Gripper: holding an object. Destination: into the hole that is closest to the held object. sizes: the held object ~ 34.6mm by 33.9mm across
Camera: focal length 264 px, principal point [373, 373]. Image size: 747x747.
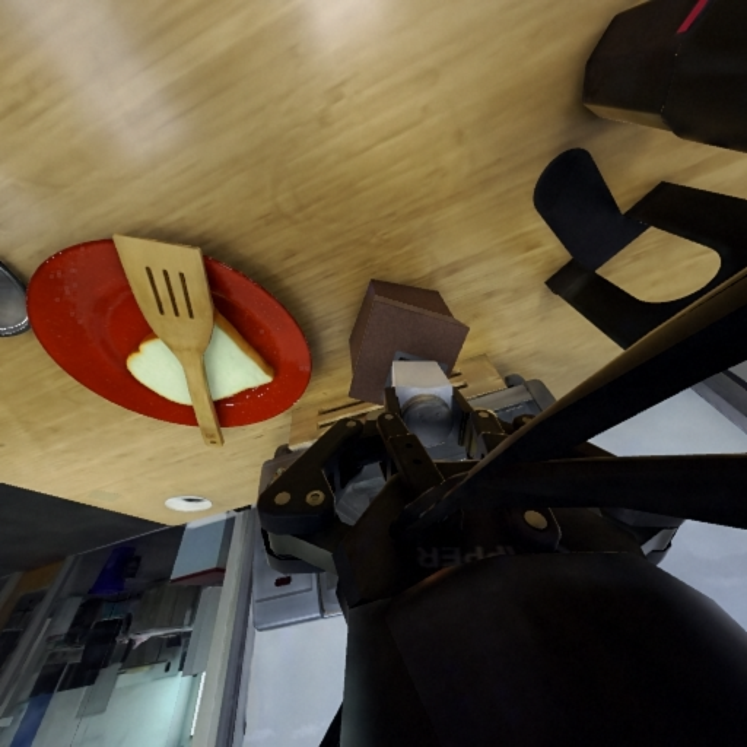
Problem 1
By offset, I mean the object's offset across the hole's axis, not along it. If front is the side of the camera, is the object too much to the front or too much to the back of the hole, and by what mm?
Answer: Too much to the front, 10.2 mm.
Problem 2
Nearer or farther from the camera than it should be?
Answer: nearer
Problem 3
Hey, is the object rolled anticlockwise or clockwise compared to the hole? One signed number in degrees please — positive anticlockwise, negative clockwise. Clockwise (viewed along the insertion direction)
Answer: +16
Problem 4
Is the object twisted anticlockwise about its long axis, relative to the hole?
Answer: yes
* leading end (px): [413, 381]
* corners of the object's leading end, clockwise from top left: [392, 360], [436, 360], [433, 401], [391, 401]
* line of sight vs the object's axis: 22°
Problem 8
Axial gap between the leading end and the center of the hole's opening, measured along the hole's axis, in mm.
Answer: Hard to tell at this size: roughly 7 to 32 mm. A closer look would settle it.
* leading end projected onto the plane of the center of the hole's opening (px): [410, 372]
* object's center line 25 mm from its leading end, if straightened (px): [417, 395]
